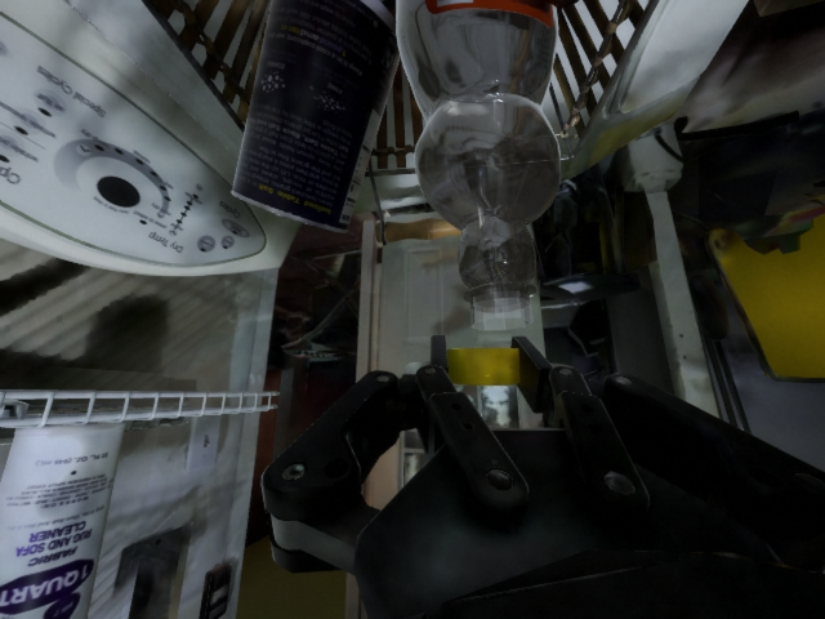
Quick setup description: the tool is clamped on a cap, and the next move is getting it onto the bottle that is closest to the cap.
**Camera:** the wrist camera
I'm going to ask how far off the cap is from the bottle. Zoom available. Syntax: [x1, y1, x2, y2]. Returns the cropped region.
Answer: [380, 230, 580, 430]
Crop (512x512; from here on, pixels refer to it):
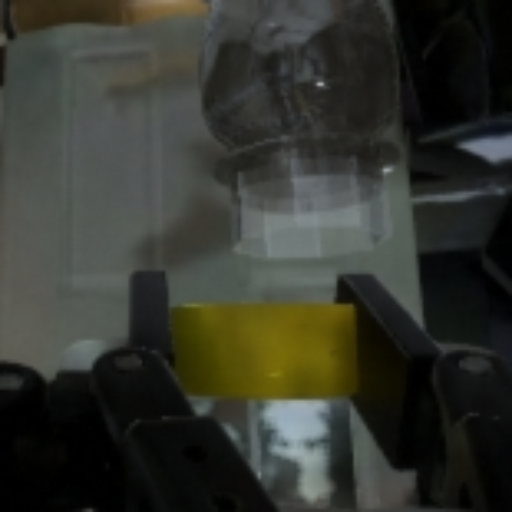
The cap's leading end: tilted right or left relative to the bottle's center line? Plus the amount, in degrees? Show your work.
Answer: Leading end at (260, 306)
10 mm back along its center line: (262, 360)
If it were straight, that would be at (263, 359)
The difference has a component of 1.1 px left
At about 5.42 px/mm, that's 1.1 / 5.42 = 0.2 mm
Its tail end leans asin(0.2 / 10) = 1° that way, so its leading end points right
Answer: 1 deg right
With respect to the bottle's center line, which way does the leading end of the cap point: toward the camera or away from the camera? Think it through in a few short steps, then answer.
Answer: If it were straight, the cap would be seen about 82° from end-on
It's seen about 88° from end-on
Its tail end leans 88 - 82 = 6° away from the camera, so its leading end points toward the camera
Answer: toward
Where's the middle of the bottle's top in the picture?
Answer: (310, 244)
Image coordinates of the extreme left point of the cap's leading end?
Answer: (170, 307)
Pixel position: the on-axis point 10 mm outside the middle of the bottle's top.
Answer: (314, 297)
